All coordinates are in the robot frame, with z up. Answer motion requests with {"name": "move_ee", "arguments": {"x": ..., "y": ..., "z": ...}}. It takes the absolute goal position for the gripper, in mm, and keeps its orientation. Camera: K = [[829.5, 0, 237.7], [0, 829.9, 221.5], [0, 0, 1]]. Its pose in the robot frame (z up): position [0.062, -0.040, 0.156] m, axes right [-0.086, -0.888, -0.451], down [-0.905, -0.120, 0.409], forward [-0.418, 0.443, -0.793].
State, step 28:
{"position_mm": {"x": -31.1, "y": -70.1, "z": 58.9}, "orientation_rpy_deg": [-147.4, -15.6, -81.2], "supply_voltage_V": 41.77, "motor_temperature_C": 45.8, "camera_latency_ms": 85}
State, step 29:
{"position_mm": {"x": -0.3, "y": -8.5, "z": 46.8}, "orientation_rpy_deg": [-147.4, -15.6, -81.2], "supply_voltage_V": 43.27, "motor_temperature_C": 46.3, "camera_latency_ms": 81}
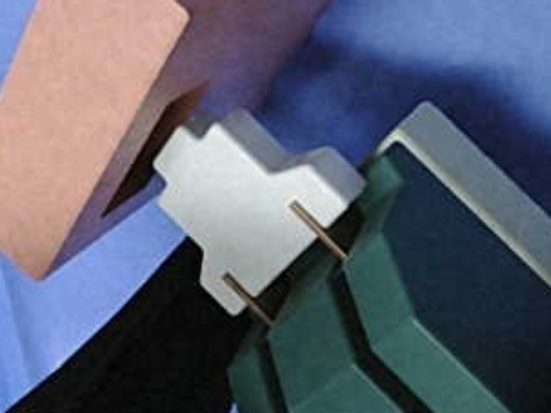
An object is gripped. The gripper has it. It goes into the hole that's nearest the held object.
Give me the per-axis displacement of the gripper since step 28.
{"x": 30.8, "y": 61.6, "z": -12.1}

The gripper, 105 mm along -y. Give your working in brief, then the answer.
Now at {"x": -0.3, "y": -8.5, "z": 46.8}
Move by {"x": 0.0, "y": -105.0, "z": 0.0}
x: -0.3 + 0.0 = -0.3
y: -8.5 - 105.0 = -113.5
z: 46.8 + 0.0 = 46.8
Final answer: {"name": "move_ee", "arguments": {"x": -0.3, "y": -113.5, "z": 46.8}}

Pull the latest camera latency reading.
81 ms
